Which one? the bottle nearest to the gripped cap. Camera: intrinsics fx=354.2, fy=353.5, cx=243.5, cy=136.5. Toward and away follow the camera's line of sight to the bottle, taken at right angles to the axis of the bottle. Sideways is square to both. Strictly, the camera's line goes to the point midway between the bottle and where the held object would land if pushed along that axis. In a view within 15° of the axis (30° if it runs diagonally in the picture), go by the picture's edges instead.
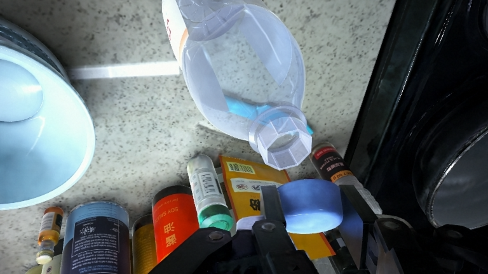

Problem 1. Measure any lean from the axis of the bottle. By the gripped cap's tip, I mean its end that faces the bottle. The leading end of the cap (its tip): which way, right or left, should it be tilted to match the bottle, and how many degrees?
Left, 20°
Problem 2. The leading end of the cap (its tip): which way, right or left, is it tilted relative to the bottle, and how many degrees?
Right, 20°
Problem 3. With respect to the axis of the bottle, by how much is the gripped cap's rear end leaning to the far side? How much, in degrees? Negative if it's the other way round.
11
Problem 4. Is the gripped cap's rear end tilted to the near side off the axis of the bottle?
no
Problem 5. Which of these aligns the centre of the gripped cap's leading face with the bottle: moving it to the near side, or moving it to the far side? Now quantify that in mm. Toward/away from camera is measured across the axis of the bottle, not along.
near side, 11.2 mm
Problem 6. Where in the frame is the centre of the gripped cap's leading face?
(305, 193)
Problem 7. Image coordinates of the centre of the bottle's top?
(288, 150)
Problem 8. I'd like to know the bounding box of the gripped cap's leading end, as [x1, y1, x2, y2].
[272, 178, 340, 206]
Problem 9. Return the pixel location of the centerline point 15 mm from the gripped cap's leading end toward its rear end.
(309, 223)
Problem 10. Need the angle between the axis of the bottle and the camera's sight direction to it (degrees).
46 deg
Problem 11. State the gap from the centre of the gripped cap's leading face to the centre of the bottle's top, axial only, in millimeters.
19.6 mm
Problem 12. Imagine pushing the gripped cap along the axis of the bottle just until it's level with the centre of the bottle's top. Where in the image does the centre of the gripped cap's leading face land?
(290, 166)
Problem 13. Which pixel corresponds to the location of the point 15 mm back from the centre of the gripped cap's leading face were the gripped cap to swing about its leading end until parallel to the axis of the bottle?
(319, 217)
